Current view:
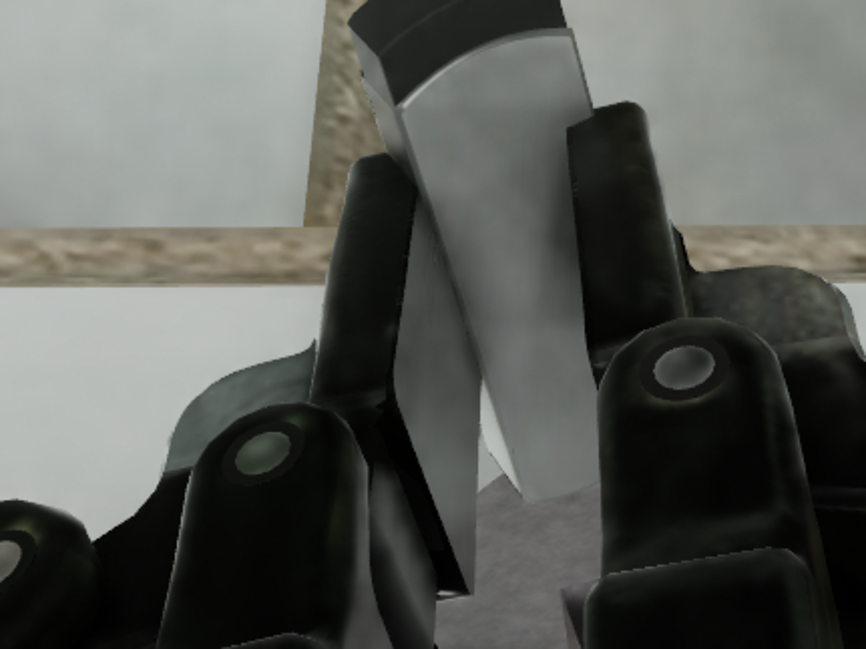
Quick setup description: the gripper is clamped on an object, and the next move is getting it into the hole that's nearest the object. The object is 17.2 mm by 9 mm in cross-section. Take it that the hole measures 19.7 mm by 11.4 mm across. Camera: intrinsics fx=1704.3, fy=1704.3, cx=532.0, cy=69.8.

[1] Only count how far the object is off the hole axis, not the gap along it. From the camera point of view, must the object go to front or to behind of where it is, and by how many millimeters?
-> To behind, 2.0 mm
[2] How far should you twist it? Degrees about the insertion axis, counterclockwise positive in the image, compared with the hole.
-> -20
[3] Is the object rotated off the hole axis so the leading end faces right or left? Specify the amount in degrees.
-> Left, 1°
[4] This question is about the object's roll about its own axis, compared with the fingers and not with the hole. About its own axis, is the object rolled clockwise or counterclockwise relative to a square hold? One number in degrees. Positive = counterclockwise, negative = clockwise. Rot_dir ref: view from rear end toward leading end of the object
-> 24
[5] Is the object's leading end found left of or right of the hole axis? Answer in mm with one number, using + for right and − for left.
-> -1.6
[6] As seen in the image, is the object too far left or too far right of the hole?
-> Too far left
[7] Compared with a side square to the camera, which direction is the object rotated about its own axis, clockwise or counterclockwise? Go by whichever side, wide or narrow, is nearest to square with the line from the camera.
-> Counterclockwise
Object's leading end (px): (587, 454)
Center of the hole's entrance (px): (652, 606)
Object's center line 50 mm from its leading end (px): (459, 34)
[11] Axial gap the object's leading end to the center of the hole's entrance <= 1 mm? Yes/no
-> No
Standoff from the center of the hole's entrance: 25.7 mm
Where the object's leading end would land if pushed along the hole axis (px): (643, 624)
